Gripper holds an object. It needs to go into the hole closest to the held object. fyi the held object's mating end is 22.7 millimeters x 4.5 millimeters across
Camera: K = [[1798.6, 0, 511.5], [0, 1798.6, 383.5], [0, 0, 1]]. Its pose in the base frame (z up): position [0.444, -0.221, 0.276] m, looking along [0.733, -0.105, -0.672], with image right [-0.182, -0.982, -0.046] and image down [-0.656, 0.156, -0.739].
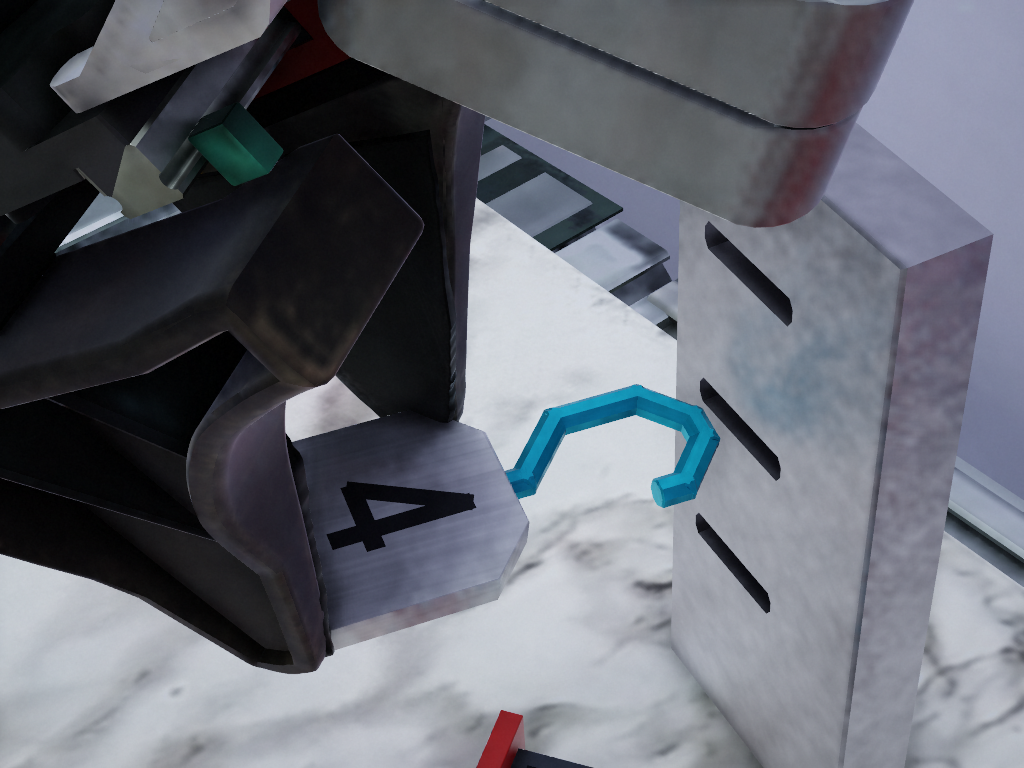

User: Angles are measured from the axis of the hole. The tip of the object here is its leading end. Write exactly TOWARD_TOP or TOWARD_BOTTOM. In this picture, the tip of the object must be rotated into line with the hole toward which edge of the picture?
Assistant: TOWARD_TOP
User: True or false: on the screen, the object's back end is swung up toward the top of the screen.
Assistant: True
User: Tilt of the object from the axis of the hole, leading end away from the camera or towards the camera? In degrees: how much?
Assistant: towards, 1°
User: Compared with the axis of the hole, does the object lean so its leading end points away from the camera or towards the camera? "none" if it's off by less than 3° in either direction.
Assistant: none
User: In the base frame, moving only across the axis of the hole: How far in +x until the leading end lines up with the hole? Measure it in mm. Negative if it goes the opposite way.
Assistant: -1
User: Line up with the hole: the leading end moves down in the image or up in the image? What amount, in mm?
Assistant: down, 2 mm
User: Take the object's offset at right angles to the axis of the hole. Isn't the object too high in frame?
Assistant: Yes
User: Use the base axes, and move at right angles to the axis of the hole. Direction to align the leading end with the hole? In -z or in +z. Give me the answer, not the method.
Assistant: -z
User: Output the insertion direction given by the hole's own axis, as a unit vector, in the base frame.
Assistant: [0.30, -0.96, 0.00]
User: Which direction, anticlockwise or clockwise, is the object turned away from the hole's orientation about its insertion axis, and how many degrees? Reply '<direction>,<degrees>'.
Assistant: clockwise,11
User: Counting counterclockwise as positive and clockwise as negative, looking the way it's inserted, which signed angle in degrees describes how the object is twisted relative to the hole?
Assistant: -11°
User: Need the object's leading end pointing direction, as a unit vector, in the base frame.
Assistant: [0.21, -0.98, -0.05]
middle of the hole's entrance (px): (739, 428)
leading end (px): (711, 426)
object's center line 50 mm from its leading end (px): (416, 512)
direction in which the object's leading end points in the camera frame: [0.92, -0.25, 0.29]
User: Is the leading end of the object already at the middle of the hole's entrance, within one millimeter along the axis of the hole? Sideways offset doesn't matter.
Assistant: no
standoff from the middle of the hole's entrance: 5 mm
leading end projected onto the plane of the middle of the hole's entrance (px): (735, 416)
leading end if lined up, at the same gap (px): (715, 438)
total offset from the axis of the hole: 2 mm
